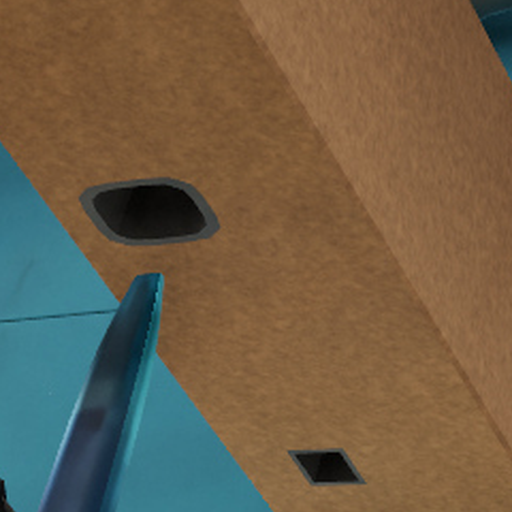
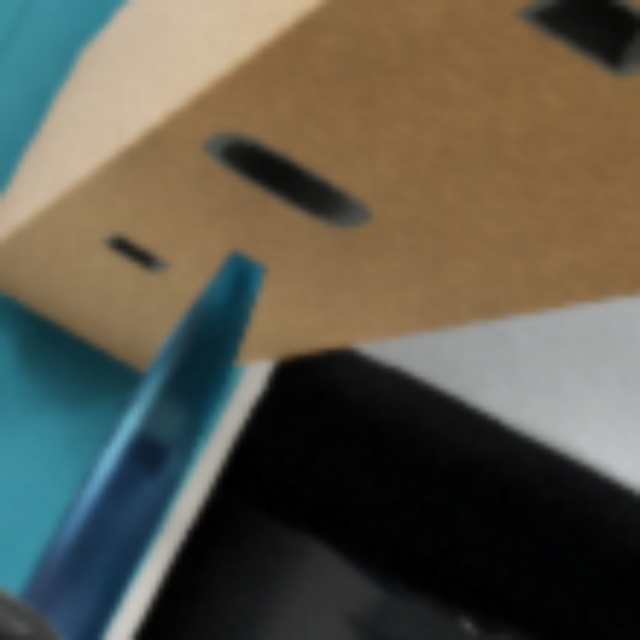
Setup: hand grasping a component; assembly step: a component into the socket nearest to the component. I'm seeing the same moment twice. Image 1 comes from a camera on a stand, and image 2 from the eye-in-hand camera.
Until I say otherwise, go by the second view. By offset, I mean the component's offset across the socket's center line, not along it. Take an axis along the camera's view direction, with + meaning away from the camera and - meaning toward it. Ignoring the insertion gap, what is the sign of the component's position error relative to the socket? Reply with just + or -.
+
